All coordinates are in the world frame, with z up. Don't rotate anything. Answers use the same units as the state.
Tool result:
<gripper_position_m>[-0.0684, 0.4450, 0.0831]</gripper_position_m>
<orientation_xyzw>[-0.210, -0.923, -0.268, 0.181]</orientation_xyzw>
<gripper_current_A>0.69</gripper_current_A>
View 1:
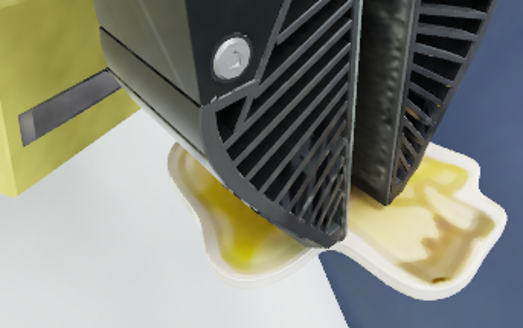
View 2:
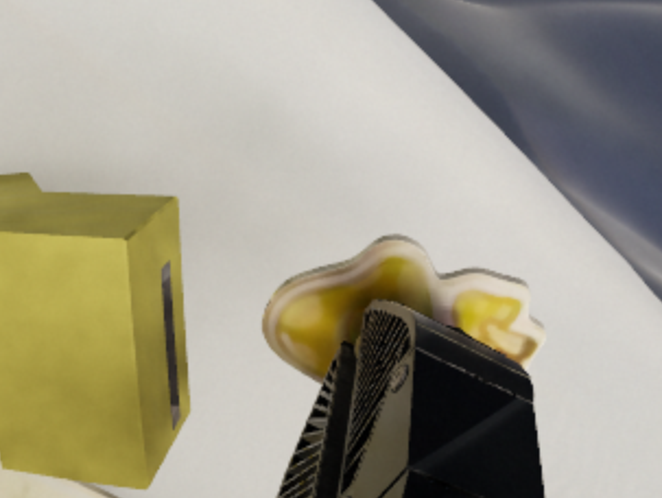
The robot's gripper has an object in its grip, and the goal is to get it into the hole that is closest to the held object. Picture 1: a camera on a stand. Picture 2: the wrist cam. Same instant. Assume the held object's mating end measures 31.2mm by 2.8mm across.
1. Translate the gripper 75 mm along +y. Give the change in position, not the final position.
[0.0000, 0.0750, 0.0000]
